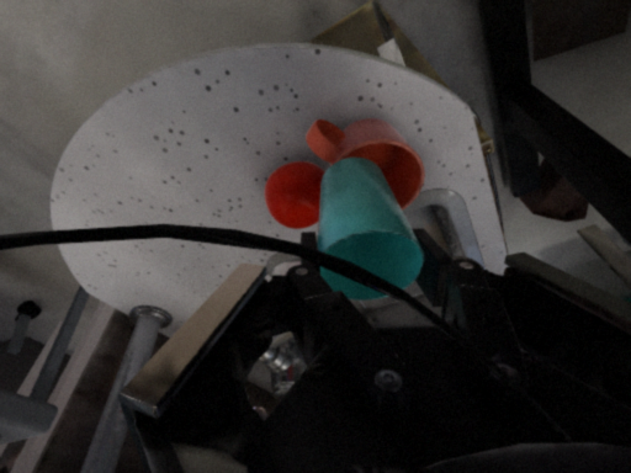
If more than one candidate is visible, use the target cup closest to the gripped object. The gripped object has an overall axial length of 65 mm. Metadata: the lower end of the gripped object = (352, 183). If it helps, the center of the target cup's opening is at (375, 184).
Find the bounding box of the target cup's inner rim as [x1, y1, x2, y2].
[330, 143, 420, 217]

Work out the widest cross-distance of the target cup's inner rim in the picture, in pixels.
92 px

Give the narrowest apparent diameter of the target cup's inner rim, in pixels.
72 px

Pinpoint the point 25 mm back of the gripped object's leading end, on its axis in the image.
(357, 211)

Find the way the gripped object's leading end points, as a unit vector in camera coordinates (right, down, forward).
[-0.04, -0.70, 0.71]

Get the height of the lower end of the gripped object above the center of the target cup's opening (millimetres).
3.0 mm

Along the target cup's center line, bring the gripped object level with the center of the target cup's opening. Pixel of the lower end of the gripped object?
(351, 180)

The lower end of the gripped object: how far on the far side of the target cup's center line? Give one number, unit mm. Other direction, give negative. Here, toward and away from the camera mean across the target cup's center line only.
-6.4
